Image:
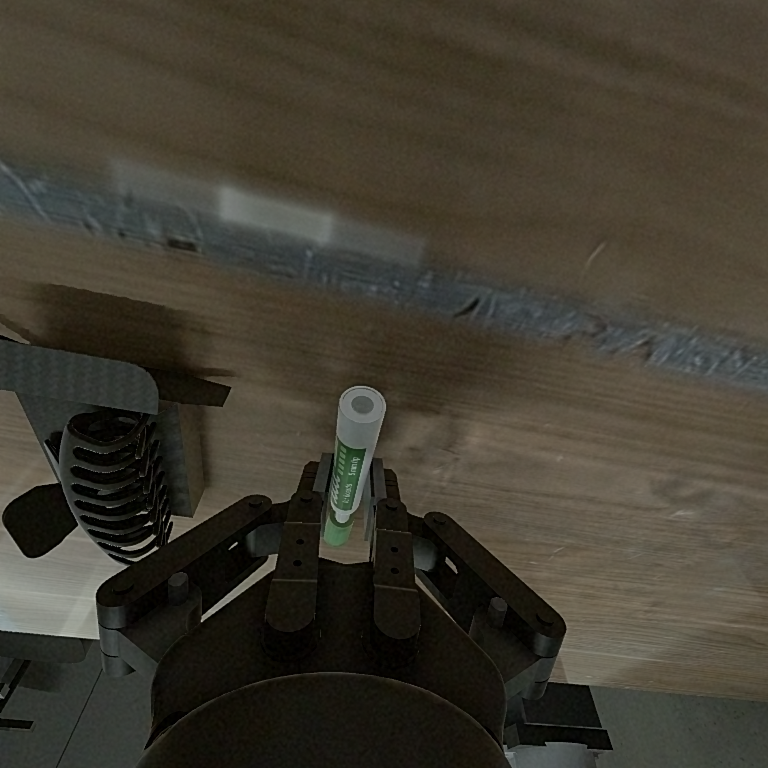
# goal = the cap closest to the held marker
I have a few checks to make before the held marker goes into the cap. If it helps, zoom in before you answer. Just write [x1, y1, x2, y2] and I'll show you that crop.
[280, 460, 380, 560]
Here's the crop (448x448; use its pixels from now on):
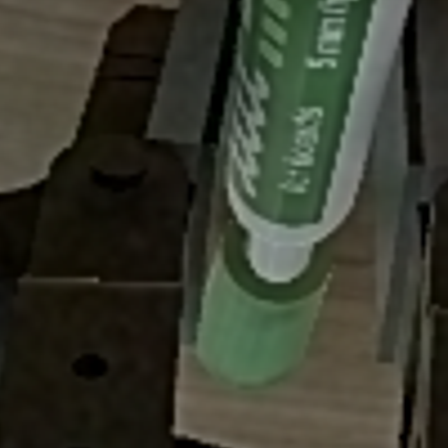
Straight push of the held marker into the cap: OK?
Not yet. Tilt the held marker's tail end 3° to the right and 10° away from the viewer, pivoting on its leading end. Move the held marker 5.5 mm away from the viewer. Then slide it straight in.
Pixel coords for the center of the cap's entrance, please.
[277, 250]
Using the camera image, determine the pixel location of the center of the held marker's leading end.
[268, 275]
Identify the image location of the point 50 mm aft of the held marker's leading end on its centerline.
[298, 108]
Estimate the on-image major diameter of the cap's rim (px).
69 px
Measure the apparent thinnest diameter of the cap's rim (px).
61 px
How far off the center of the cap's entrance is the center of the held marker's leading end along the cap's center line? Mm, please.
2.3 mm
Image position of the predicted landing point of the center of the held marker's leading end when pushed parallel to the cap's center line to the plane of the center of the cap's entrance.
[265, 284]
